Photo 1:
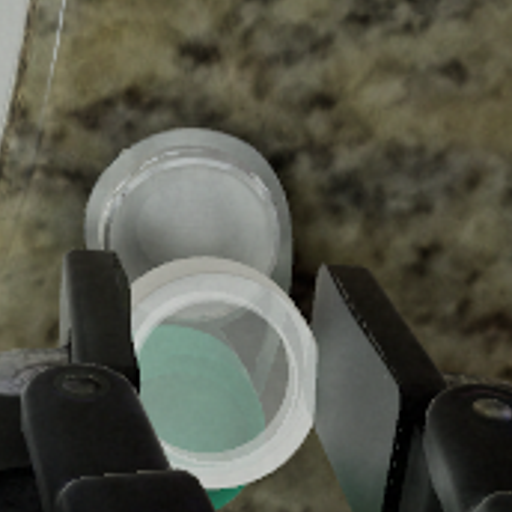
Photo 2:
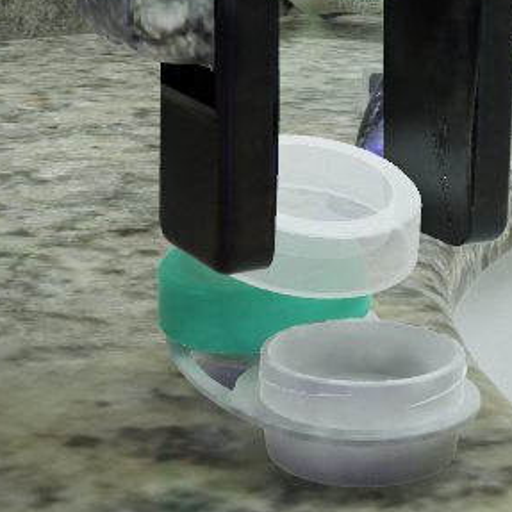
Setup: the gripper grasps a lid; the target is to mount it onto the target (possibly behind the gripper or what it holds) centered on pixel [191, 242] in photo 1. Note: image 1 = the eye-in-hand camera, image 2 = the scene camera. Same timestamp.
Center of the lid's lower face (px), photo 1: (203, 366)
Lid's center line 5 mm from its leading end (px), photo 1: (209, 374)
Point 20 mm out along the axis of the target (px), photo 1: (213, 301)
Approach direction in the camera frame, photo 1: [0.00, -0.28, 0.96]
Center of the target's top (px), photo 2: (362, 349)
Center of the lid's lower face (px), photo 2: (303, 238)
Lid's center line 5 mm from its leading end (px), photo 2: (308, 206)
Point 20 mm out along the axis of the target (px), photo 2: (364, 201)
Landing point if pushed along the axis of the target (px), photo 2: (302, 320)
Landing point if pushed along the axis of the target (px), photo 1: (191, 328)
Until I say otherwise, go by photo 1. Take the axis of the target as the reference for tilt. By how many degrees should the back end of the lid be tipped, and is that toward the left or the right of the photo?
5°, toward the left.
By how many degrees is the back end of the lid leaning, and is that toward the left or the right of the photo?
5°, toward the right.
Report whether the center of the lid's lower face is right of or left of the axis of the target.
Left
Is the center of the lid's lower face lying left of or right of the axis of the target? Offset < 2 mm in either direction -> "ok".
Left
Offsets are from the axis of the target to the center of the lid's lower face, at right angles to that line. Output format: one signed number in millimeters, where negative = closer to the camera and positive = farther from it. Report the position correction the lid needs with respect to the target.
-13.8
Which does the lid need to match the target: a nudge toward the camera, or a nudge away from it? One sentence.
It needs a nudge toward the camera.
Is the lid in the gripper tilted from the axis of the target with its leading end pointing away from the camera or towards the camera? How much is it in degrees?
Away, 15 deg
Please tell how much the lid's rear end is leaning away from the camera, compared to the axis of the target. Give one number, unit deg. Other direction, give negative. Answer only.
-15
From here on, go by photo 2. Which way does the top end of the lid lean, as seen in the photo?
Right
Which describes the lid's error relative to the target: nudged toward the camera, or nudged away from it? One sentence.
It's nudged away from the camera.
